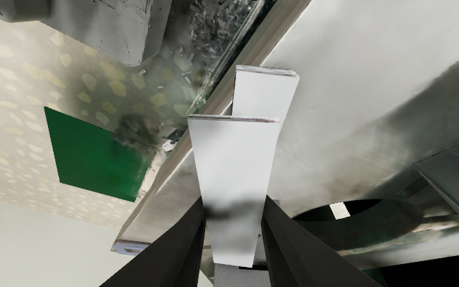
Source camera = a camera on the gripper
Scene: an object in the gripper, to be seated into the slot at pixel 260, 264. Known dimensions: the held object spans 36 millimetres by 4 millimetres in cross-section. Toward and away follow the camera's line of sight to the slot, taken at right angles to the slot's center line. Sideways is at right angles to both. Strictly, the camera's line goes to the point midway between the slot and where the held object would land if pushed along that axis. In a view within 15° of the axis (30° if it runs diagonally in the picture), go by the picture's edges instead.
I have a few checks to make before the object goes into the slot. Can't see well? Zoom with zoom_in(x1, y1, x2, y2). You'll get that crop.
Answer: zoom_in(140, 107, 320, 287)
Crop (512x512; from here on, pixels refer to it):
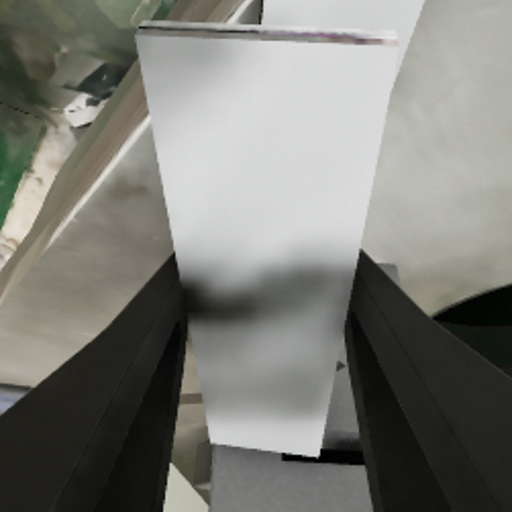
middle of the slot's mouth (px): (341, 447)
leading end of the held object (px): (264, 442)
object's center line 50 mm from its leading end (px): (264, 373)
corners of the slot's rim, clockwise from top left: (281, 427), (398, 434), (404, 468), (281, 460)
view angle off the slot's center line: 18°
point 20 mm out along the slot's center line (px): (355, 431)
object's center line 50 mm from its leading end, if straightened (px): (283, 394)
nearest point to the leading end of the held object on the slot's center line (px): (343, 445)
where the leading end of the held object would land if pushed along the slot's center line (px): (264, 444)
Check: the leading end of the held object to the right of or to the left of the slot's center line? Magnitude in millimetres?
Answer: left, 20.7 mm
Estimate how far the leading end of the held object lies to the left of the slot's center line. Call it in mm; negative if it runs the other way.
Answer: 20.7
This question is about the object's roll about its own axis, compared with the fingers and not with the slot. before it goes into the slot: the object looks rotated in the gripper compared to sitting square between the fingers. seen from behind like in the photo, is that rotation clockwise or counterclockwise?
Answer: clockwise
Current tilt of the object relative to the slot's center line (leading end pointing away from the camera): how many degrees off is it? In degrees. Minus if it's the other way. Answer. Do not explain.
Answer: -1
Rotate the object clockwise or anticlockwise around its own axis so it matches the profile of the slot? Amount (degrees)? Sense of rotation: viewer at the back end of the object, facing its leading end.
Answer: anticlockwise, 5°
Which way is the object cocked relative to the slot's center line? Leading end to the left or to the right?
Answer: right
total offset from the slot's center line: 26.6 mm
